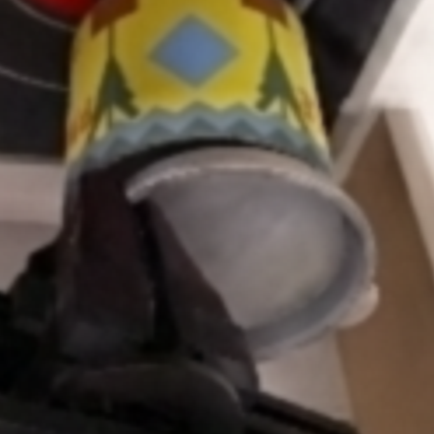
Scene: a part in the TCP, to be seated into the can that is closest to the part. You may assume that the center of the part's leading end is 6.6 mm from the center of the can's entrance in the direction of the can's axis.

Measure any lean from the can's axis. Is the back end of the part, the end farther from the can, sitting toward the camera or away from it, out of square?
Toward the camera
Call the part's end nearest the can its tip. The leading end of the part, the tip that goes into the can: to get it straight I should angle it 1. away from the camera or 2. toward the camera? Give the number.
2
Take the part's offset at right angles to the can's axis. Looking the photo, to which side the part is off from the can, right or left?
Right
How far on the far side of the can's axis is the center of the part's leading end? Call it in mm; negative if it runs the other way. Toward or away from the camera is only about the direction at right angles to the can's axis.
+1
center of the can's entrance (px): x=200, y=219
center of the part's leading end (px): x=223, y=244
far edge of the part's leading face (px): x=229, y=325
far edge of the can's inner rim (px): x=206, y=280
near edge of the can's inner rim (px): x=193, y=140
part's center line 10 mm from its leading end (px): x=226, y=278
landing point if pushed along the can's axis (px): x=221, y=219
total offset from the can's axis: 5 mm
